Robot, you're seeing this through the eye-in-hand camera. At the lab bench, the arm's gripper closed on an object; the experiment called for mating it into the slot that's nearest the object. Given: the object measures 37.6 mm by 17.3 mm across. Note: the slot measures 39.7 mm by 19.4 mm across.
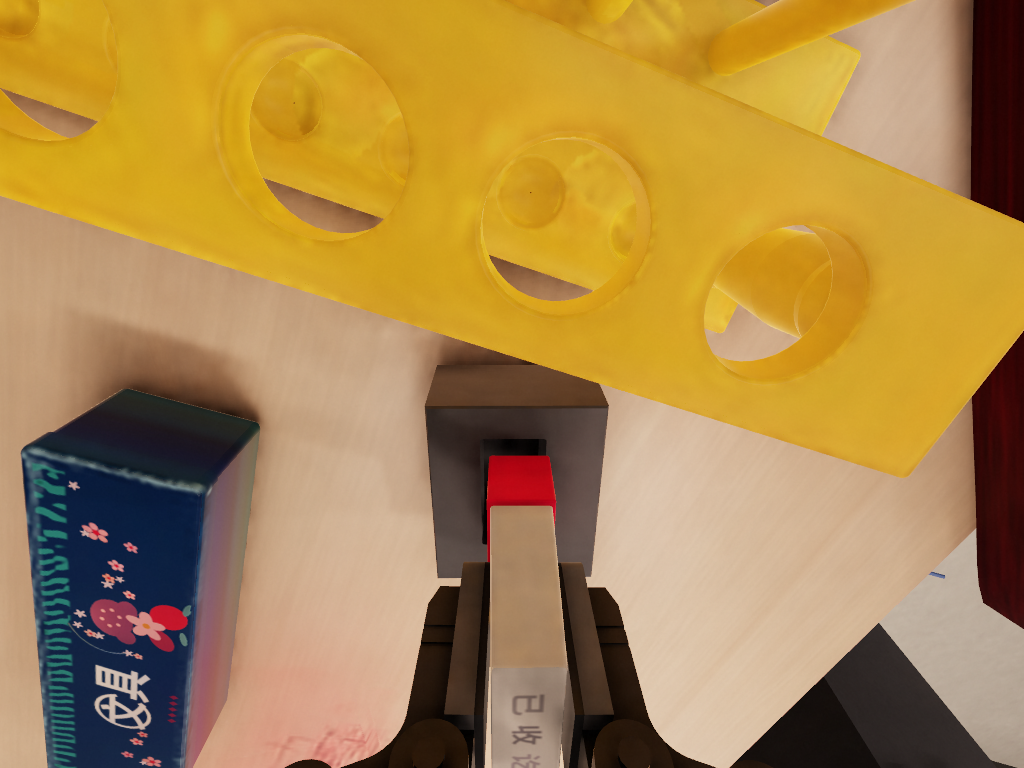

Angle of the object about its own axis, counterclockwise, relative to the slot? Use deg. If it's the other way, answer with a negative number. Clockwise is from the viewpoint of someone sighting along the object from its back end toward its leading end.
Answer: 0

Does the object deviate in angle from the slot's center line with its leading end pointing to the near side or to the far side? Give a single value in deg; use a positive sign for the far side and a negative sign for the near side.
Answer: 1

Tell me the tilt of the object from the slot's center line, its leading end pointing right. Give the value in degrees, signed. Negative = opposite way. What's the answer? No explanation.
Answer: 0

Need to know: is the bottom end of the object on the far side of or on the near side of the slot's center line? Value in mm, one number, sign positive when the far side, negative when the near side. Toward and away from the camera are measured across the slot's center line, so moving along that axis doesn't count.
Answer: 2
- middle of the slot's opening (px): [512, 494]
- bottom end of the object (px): [518, 508]
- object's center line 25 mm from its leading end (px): [520, 570]
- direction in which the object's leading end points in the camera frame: [-0.01, -0.40, 0.92]
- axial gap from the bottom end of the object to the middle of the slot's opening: 4 mm
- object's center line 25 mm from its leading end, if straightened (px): [521, 571]
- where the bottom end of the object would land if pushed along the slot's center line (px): [517, 500]
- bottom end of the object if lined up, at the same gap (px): [513, 502]
